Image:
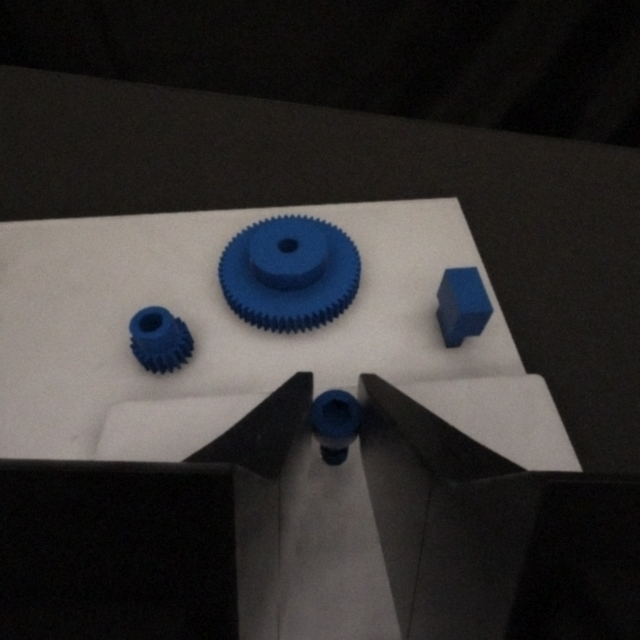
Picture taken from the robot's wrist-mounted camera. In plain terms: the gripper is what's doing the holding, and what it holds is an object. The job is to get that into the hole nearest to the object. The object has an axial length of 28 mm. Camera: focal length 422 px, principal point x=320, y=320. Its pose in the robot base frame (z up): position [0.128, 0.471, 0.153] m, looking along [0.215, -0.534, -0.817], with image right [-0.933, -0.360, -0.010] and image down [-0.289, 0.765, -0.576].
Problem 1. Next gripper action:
Shift the object 2.7 mm farther from the camera. Then guide it straight in.
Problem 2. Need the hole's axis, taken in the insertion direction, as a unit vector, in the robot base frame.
[0.00, 0.00, -1.00]
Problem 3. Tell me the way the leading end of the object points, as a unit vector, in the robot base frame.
[-0.01, 0.01, -1.00]
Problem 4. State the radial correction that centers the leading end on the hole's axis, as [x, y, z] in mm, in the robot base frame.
[1.1, -2.5, 0.0]
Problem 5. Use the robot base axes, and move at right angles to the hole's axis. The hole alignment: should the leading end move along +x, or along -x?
+x
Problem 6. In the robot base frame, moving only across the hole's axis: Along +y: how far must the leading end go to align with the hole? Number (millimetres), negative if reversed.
-2.5
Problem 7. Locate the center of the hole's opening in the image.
x=333, y=451
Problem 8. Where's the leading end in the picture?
x=334, y=451
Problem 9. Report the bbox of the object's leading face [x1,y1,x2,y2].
[320, 438, 348, 465]
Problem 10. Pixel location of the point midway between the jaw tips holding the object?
x=332, y=391
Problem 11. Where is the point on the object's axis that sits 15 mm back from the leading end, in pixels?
x=335, y=432
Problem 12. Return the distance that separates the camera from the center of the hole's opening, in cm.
13.9 cm
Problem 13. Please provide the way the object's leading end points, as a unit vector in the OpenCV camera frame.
[0.01, 0.59, 0.81]
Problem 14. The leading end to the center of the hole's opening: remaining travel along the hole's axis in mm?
8.2 mm
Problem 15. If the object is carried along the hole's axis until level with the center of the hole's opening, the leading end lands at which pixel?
x=333, y=460
